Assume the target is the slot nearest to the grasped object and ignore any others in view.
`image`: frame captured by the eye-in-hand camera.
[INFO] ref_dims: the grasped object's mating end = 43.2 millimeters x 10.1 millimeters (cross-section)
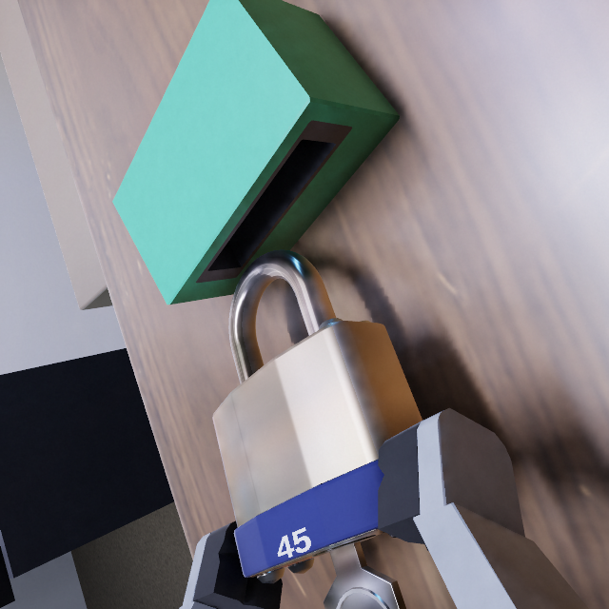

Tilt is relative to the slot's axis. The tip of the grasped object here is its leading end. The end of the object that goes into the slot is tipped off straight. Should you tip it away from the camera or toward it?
toward
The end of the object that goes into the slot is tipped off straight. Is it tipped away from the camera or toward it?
away
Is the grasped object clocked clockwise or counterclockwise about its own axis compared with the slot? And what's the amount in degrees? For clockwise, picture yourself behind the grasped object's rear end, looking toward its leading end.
1° clockwise
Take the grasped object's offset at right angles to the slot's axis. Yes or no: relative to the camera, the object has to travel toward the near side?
Yes
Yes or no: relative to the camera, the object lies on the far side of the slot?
Yes
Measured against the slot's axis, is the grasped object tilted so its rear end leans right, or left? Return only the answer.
left
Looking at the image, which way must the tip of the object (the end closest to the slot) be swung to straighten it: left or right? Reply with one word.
left
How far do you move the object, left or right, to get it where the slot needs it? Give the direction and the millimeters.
9 mm right
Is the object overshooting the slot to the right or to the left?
left
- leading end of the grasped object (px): (257, 262)
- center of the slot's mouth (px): (267, 211)
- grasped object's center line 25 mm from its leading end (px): (283, 346)
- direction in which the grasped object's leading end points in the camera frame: [-0.29, -0.86, 0.43]
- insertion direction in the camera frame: [-0.51, -0.81, 0.31]
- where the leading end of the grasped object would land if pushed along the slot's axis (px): (252, 253)
